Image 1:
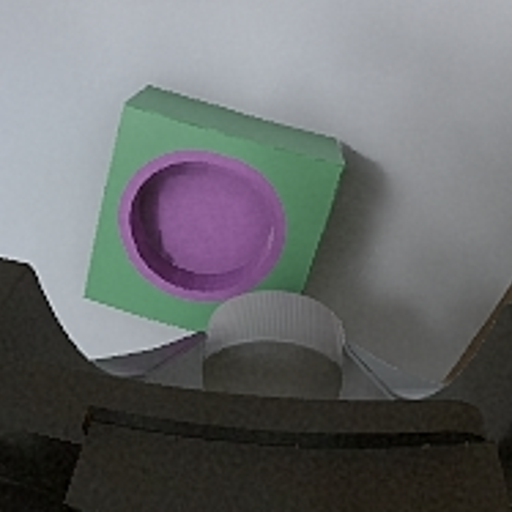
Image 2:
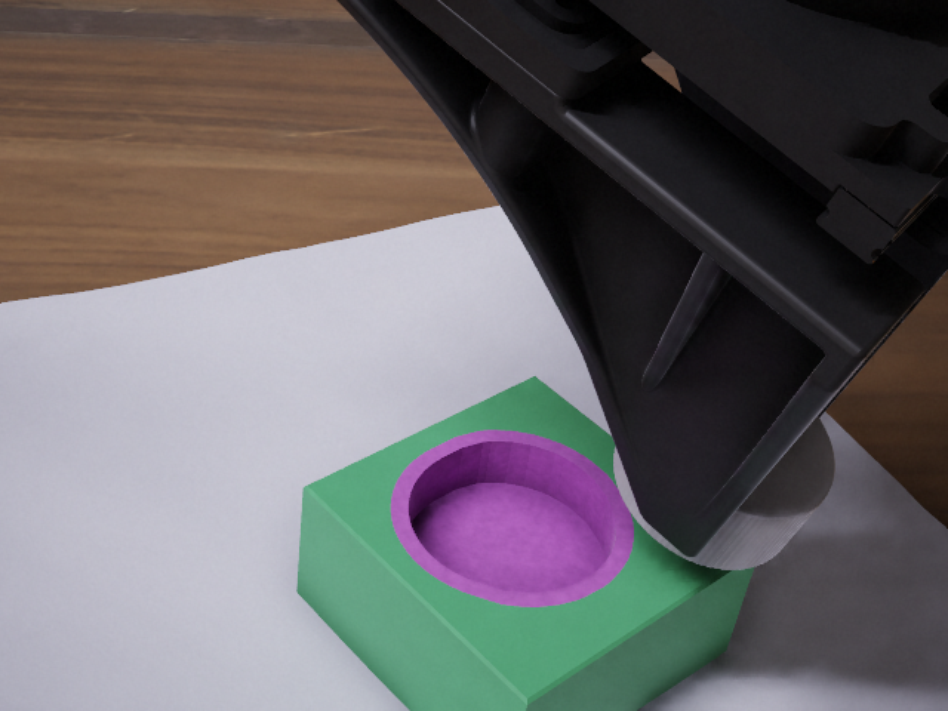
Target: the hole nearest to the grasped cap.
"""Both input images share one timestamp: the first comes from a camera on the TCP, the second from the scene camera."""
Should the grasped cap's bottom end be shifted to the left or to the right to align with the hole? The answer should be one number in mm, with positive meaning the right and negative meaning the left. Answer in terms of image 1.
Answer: -25

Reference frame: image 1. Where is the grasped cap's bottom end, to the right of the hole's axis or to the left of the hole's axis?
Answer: right

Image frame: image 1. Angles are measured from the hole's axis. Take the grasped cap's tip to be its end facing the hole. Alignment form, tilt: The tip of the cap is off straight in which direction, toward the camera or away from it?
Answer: The tip is off straight by 15° toward the camera.

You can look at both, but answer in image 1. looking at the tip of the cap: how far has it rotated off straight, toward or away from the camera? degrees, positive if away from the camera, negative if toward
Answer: -15°

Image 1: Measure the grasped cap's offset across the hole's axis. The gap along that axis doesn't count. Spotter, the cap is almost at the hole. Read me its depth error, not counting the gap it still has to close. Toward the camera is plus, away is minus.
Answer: -26 mm

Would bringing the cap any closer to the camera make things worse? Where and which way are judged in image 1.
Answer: No

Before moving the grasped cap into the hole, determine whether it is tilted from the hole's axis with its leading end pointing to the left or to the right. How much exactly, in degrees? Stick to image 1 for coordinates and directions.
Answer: 0 degrees

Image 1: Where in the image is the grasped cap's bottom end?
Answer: [278, 335]

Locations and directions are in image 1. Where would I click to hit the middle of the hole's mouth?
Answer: [200, 228]

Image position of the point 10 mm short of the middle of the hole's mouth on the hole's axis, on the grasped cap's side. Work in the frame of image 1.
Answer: [195, 243]

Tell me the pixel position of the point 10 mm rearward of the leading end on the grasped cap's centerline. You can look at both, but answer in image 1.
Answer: [276, 362]

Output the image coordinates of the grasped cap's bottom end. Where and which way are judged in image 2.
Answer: [706, 487]

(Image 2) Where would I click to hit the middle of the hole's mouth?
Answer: [513, 512]

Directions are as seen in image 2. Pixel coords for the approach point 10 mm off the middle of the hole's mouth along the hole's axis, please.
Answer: [520, 474]

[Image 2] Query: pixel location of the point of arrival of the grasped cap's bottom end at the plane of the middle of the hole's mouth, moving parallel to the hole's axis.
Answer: [696, 521]

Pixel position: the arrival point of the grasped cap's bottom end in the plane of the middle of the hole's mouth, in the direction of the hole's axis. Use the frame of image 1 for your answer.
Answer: [278, 319]
